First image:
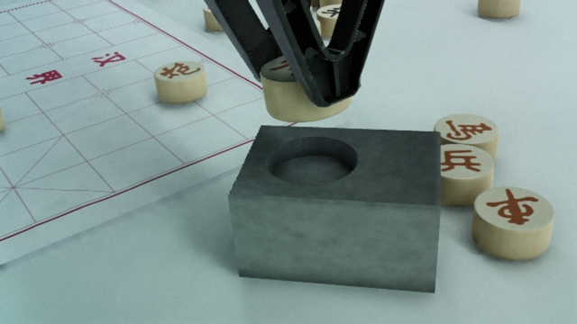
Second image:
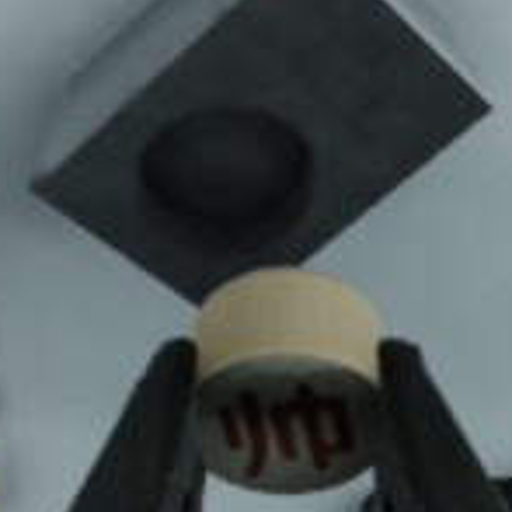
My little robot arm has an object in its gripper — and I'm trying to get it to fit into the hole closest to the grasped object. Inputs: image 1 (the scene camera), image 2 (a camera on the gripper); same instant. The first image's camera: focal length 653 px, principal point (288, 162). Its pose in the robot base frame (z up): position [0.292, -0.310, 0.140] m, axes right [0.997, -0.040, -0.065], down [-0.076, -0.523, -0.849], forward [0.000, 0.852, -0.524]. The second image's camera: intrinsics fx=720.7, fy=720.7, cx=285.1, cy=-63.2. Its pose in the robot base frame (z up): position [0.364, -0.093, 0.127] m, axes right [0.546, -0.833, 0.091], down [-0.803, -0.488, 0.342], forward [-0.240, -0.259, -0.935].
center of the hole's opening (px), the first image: (311, 159)
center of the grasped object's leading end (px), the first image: (309, 104)
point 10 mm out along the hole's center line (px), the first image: (310, 131)
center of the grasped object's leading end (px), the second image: (286, 333)
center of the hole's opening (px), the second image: (225, 183)
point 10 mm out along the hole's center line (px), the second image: (226, 229)
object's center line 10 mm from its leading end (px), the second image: (287, 408)
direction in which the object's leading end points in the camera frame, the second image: [0.00, -0.38, 0.92]
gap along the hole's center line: 23.9 mm
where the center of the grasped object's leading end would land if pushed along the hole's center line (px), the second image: (273, 207)
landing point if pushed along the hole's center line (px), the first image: (313, 175)

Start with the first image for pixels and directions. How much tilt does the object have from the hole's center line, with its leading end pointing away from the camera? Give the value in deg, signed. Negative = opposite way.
-2.8

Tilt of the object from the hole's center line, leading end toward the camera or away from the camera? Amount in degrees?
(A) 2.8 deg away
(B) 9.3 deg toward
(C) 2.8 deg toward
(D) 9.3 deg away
C

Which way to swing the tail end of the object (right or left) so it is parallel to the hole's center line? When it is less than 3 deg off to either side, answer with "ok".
right

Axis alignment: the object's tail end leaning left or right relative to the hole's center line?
left

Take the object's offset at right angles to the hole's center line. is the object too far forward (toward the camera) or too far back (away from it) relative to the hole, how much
too far forward, 9.2 mm

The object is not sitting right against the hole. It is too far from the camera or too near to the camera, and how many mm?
Too near to the camera, by 9.2 mm.

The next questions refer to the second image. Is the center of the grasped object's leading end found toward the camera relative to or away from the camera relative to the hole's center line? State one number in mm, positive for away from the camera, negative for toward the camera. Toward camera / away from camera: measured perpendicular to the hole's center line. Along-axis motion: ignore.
+5.4

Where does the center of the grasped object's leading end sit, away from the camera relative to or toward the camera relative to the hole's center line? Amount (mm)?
away, 5.4 mm

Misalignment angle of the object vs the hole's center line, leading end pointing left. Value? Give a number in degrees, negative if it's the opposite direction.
-5.2

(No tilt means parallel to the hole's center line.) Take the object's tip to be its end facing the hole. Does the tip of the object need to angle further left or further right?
Further left
